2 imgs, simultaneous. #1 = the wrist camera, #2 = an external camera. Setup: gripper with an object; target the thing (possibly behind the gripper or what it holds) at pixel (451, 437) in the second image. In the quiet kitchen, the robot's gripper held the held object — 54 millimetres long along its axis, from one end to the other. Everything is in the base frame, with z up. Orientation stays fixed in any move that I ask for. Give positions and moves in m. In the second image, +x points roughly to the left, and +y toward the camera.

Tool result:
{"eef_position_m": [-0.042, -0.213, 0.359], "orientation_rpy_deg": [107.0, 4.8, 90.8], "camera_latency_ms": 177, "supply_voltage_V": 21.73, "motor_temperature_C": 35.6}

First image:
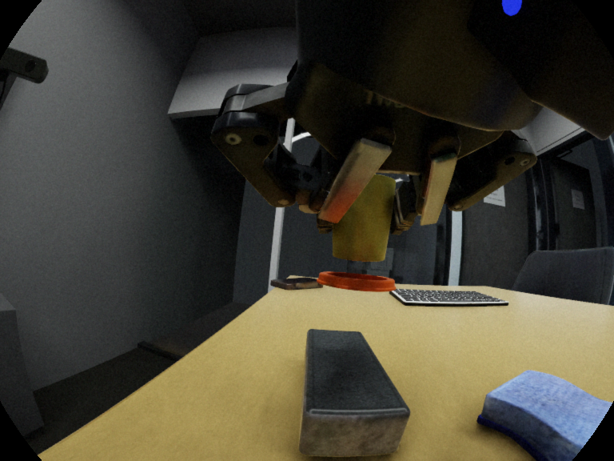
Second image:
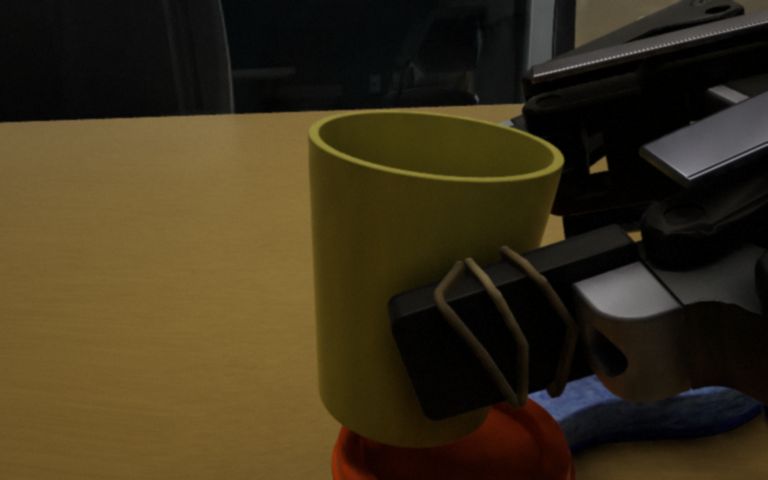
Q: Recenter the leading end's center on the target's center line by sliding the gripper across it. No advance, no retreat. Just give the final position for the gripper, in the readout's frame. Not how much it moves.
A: [-0.052, -0.212, 0.359]

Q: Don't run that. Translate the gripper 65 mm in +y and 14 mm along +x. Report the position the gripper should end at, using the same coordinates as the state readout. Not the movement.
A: [-0.028, -0.148, 0.359]

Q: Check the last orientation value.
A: [107.0, 4.8, 90.8]
